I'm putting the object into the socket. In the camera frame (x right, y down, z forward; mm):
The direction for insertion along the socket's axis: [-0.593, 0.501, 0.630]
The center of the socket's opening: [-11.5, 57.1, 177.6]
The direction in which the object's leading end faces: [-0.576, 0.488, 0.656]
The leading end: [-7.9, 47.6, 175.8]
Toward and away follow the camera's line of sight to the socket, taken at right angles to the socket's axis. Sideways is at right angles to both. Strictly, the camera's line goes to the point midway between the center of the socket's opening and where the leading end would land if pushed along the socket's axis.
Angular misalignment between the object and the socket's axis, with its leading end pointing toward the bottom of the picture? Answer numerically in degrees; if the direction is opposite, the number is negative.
-0.5
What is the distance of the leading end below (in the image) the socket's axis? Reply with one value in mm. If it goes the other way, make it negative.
-5.9
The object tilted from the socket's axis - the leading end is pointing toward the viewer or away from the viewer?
away
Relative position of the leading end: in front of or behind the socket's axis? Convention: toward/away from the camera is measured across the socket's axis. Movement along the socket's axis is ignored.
behind
